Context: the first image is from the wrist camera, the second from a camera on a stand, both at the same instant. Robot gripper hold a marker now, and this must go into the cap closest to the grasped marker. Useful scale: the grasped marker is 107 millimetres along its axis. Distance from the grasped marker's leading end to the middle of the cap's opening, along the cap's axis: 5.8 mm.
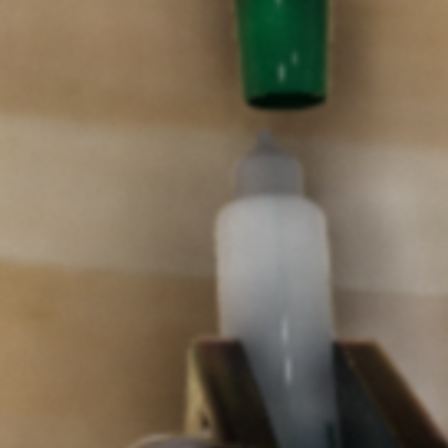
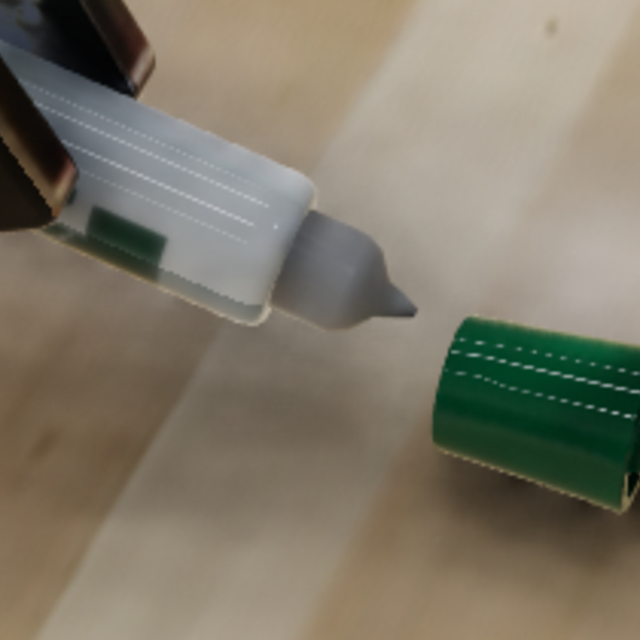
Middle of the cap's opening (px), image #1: (285, 101)
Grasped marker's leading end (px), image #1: (263, 129)
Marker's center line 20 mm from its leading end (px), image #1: (271, 240)
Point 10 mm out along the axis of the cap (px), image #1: (286, 157)
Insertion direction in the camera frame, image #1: [0.01, -0.98, 0.21]
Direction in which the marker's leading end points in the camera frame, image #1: [0.02, -0.89, 0.45]
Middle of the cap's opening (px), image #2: (452, 381)
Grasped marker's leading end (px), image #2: (416, 313)
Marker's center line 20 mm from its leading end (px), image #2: (248, 239)
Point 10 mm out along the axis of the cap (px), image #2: (366, 358)
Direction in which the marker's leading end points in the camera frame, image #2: [0.91, 0.41, -0.01]
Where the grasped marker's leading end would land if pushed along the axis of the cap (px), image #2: (466, 326)
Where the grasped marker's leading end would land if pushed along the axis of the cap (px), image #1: (262, 95)

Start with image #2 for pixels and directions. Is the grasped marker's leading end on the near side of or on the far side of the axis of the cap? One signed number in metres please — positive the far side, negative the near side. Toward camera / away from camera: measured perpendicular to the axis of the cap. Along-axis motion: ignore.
0.000

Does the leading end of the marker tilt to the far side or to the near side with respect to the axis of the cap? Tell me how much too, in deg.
11° to the far side

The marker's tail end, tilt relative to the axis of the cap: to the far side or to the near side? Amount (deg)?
11° to the near side

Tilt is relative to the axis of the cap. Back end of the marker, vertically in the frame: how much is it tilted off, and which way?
9°, up

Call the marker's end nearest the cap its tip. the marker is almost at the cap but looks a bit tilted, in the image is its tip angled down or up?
its tip is angled down.

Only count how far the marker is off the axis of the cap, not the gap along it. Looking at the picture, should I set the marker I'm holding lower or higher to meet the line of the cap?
lower

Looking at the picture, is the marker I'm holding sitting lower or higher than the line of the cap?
higher
